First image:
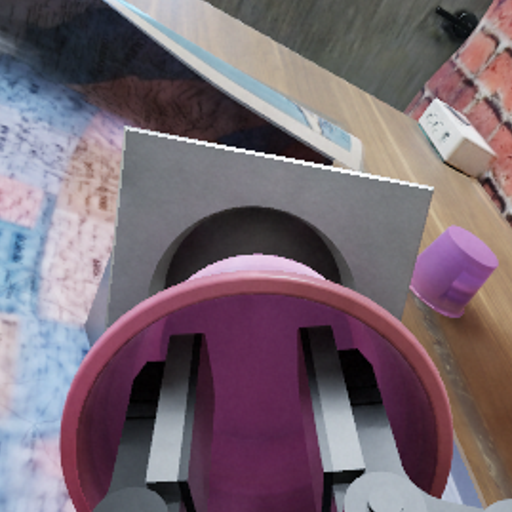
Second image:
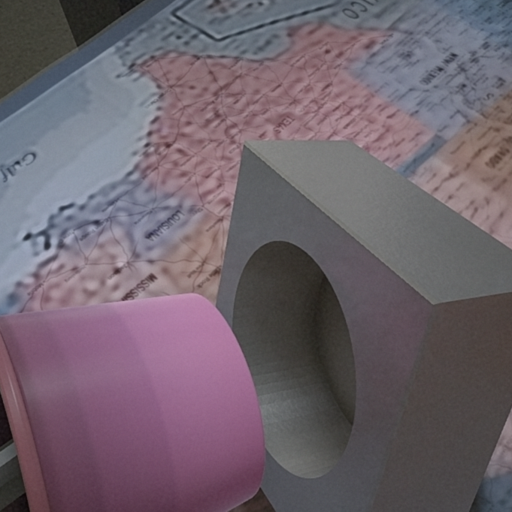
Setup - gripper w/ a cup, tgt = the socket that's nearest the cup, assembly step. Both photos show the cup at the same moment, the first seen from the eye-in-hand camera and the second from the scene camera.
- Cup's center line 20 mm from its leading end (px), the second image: (142, 418)
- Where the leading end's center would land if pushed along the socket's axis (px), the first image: (257, 336)
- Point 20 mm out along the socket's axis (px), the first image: (253, 330)

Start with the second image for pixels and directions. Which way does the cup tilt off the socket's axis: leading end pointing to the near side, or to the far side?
Near side

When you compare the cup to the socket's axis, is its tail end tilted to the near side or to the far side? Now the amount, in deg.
3.6° to the far side
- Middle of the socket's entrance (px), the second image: (285, 358)
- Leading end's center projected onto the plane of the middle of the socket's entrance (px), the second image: (285, 380)

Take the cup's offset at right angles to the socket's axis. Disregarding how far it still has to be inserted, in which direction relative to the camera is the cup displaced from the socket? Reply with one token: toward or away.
away

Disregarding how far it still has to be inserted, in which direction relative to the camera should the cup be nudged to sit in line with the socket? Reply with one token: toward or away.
toward
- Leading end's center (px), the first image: (257, 355)

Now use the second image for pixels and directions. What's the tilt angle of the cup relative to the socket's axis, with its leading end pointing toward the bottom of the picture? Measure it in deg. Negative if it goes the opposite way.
-6.2

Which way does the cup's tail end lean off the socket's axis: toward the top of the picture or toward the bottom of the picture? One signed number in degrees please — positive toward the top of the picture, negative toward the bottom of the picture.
-6.2
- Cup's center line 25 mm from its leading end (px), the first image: (258, 396)
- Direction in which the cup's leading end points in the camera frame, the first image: [-0.03, -0.39, 0.92]
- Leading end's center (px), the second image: (215, 395)
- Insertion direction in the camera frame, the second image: [0.85, -0.07, 0.53]
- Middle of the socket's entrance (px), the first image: (253, 316)

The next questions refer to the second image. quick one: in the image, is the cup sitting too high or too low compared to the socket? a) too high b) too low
b

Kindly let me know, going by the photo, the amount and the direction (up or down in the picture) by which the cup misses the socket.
Down, 6.2 mm

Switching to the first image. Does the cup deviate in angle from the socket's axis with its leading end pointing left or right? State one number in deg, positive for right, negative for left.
-0.1
